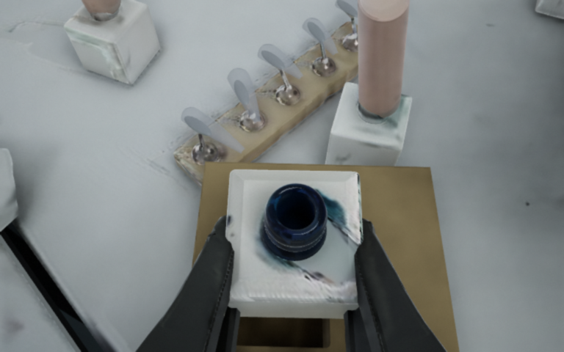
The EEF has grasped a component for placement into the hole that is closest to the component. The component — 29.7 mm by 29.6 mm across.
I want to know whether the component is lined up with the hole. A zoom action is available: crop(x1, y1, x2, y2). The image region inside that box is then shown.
crop(140, 92, 400, 352)
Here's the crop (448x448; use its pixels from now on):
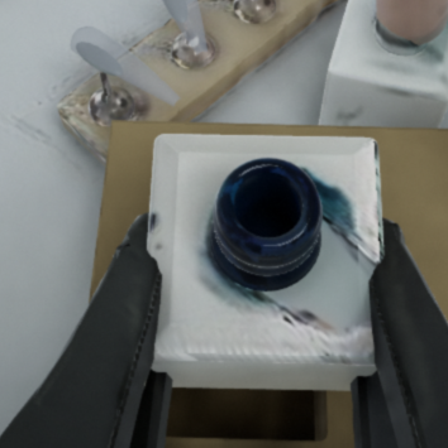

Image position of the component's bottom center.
(261,291)

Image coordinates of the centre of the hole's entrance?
(237,347)

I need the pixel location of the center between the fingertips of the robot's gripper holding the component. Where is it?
(264,242)

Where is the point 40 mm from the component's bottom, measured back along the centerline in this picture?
(268,206)

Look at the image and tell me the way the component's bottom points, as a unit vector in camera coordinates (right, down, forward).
[0.00, 0.40, 0.91]

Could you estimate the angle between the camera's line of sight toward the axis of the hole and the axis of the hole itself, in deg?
16°

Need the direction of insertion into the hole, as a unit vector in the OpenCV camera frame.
[-0.01, 0.50, 0.86]

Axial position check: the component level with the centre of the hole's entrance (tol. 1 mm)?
no

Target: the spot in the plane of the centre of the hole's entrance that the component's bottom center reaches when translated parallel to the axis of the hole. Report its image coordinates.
(258,333)

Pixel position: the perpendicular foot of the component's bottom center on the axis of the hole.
(237,307)

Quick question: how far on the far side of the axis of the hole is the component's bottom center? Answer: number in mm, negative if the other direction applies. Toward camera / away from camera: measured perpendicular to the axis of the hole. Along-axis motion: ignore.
3

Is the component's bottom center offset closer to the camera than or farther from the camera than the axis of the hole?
farther

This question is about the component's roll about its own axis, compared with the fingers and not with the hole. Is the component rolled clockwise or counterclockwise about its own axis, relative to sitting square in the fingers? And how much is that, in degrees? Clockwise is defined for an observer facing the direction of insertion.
0°

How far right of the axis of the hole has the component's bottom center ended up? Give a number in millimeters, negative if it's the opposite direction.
4

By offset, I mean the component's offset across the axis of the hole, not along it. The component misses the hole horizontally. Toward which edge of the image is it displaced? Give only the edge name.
right

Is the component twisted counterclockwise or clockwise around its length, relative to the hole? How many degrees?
0°

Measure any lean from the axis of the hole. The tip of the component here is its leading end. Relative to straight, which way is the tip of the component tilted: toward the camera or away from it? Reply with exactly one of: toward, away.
away

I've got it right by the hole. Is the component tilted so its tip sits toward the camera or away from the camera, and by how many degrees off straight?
Tip away from the camera, 6°
